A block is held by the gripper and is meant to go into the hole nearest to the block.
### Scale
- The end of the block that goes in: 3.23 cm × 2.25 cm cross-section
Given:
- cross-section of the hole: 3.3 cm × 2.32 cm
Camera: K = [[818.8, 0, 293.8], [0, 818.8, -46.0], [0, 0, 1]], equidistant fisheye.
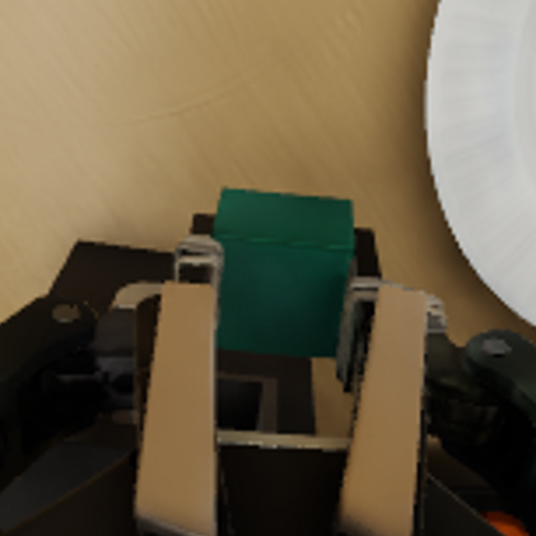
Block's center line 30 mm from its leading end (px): (283, 230)

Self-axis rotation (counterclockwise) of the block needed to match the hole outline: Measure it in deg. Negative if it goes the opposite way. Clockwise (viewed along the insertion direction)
+2.3

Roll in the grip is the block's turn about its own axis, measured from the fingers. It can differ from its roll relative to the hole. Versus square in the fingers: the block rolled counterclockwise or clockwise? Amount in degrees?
Clockwise, 2.1 degrees
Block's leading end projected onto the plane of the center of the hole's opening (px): (264, 401)
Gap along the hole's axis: 24 mm
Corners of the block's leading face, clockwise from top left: (215, 293), (336, 305), (337, 360), (204, 348)
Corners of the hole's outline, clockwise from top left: (142, 368), (262, 382), (261, 432), (129, 417)

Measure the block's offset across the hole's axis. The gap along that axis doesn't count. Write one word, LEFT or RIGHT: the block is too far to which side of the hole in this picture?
RIGHT

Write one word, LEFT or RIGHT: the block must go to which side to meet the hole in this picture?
LEFT
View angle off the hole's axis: 54.1 degrees
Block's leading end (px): (273, 326)
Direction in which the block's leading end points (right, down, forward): [-0.09, 0.97, 0.24]
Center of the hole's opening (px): (198, 399)

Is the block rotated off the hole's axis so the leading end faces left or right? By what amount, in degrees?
Right, 1.3 degrees

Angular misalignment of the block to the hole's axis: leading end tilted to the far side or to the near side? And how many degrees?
Far side, 9.6 degrees
